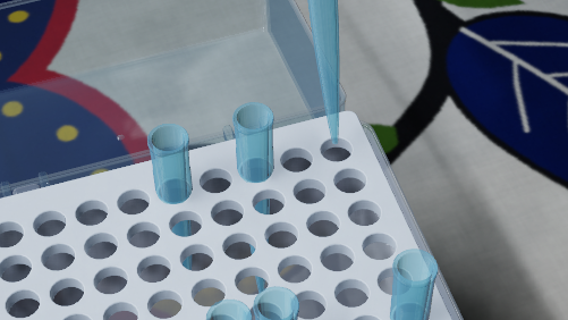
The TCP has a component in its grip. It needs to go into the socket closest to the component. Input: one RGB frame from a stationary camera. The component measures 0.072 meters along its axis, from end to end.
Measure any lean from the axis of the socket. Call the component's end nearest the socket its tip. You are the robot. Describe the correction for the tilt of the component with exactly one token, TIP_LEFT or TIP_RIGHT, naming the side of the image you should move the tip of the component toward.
TIP_LEFT
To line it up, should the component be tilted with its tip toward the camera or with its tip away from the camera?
Tilt it 7° with its tip away from the camera.
